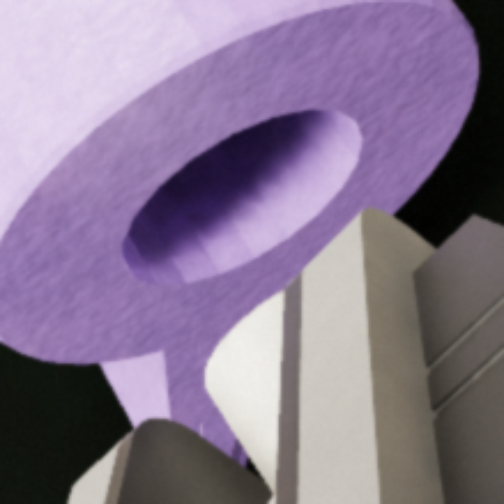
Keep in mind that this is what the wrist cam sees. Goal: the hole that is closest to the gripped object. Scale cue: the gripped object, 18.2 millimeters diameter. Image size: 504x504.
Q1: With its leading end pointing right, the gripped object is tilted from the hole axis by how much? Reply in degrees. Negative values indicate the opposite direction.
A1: -2
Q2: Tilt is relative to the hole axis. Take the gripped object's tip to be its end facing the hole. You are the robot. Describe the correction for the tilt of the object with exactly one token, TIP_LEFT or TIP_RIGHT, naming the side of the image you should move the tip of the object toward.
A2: TIP_RIGHT
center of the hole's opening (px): (244, 201)
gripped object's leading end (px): (293, 323)
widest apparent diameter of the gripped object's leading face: 215 px
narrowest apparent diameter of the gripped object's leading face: 72 px
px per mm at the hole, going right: 13.7
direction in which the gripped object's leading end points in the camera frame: [-0.55, -0.68, 0.48]
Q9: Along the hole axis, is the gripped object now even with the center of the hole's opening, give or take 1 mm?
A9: no
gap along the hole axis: 9.9 mm
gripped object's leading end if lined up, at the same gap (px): (313, 309)
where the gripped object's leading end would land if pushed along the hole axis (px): (225, 214)
